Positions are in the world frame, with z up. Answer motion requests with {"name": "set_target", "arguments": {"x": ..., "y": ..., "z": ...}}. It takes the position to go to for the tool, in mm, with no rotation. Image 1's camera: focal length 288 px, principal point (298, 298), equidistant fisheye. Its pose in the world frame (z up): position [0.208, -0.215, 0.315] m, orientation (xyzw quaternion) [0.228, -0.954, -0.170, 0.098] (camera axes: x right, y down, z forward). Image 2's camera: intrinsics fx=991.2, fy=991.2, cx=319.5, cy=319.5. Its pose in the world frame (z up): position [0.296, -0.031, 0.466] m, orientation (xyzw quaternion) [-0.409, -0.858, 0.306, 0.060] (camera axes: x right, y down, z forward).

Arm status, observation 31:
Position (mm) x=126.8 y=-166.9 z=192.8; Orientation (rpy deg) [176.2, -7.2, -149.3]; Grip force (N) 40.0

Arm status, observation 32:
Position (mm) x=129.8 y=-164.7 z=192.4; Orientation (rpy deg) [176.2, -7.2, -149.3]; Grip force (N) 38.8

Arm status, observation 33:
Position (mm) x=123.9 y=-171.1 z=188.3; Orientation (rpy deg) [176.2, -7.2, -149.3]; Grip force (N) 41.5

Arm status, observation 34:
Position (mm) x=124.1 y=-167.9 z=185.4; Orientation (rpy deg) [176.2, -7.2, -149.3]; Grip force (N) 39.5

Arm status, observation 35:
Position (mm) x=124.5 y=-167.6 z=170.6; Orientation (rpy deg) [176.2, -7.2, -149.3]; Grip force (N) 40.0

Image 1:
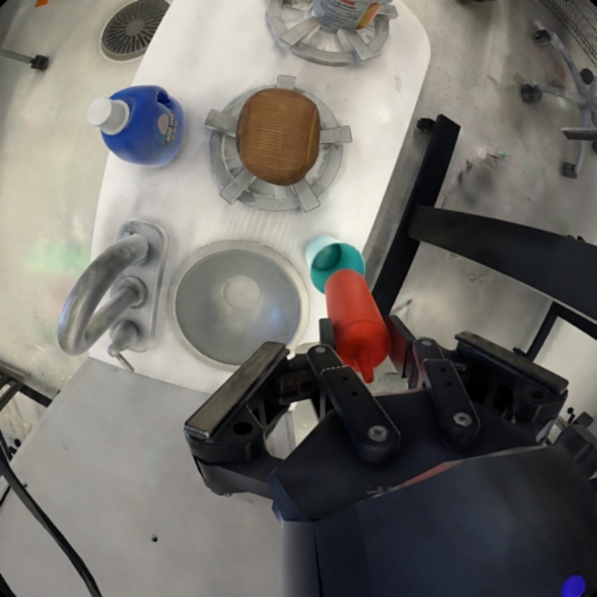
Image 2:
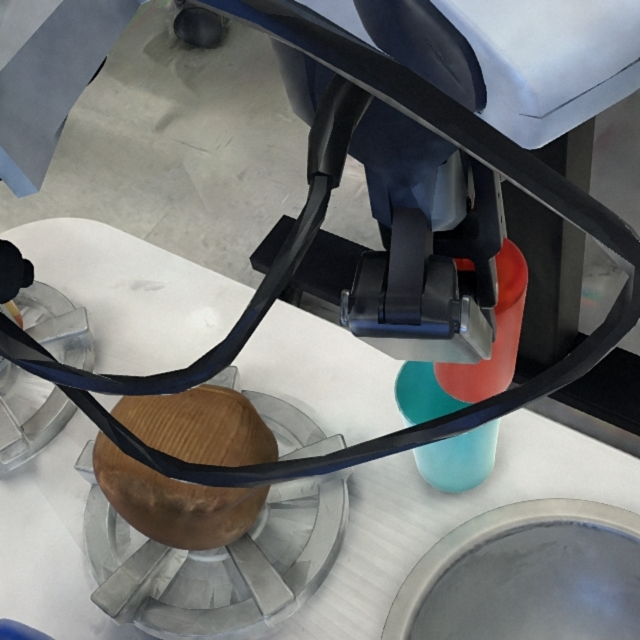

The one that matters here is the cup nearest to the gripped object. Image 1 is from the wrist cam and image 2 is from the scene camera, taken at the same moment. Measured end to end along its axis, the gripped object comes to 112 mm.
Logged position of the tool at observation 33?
x=123.9 y=-171.1 z=188.3
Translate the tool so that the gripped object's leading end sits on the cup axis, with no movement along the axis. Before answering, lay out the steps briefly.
Now at x=124.5 y=-167.6 z=170.6
Move by x=7.8 y=-8.0 z=0.0
x: 124.5 + 7.8 = 132.3
y: -167.6 - 8.0 = -175.6
z: 170.6 + 0.0 = 170.6
=> {"name": "set_target", "arguments": {"x": 132.3, "y": -175.6, "z": 170.6}}
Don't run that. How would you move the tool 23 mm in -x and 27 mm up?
{"name": "set_target", "arguments": {"x": 101.5, "y": -167.6, "z": 197.6}}
